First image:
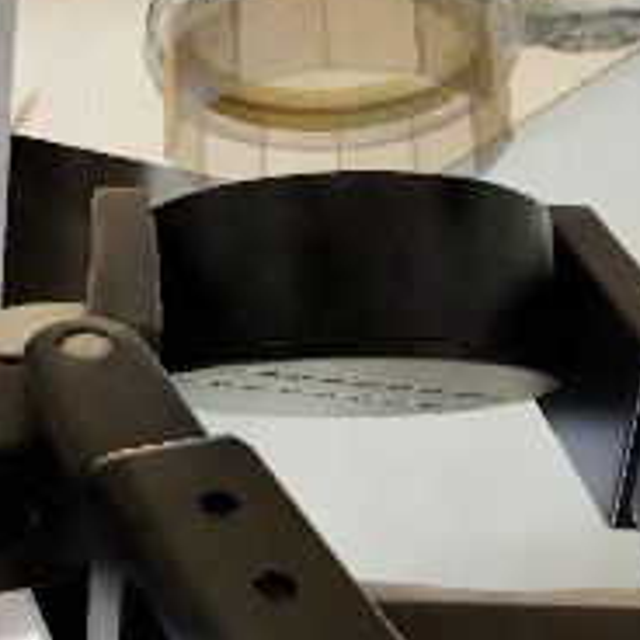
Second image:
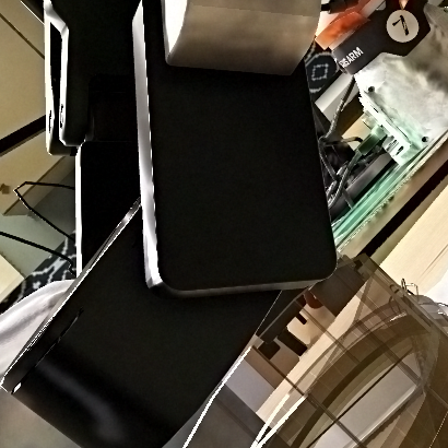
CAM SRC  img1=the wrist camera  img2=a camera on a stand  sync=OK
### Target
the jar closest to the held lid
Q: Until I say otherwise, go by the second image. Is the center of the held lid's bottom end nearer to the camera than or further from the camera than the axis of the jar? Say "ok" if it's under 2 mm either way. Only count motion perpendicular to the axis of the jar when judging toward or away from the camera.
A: ok
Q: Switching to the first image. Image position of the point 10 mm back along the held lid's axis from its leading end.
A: (340, 311)
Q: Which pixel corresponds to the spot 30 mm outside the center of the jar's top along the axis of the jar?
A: (346, 379)
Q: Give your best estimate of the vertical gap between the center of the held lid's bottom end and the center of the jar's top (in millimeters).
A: 11.3
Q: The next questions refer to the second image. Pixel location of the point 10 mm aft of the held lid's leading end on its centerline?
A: (167, 270)
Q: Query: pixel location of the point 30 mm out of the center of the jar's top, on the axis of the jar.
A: (131, 224)
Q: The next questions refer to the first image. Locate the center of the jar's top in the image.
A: (335, 148)
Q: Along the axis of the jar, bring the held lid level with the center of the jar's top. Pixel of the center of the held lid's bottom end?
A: (332, 147)
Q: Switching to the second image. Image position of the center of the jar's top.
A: (274, 363)
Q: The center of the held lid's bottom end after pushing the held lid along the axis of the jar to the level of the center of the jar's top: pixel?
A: (274, 362)
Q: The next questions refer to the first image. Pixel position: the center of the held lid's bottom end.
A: (336, 230)
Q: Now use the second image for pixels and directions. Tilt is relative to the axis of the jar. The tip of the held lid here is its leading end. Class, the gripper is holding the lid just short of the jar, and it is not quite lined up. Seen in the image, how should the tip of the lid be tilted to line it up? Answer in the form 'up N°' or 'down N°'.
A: down 6.8°
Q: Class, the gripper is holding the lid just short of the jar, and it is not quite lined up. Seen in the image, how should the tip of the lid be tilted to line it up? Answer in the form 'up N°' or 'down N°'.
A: down 6.8°
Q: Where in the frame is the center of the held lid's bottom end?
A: (220, 309)
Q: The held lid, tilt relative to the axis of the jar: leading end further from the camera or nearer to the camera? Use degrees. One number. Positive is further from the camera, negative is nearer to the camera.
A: 3.7
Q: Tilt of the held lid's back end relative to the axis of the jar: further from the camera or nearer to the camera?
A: Nearer
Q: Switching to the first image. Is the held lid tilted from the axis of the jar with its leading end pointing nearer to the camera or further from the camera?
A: Nearer
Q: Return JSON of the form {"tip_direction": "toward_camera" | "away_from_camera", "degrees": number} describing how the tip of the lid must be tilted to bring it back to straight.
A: {"tip_direction": "away_from_camera", "degrees": 7.7}
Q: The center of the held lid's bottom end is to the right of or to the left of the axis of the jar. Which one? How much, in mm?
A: 0.3 mm left
